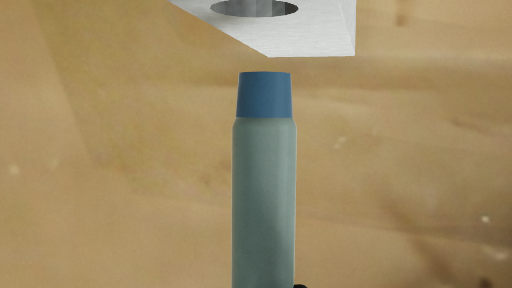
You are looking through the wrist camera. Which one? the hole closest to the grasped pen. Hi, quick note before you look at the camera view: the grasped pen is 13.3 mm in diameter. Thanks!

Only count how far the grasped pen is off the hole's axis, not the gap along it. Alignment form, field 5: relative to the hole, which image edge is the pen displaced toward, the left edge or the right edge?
Right edge
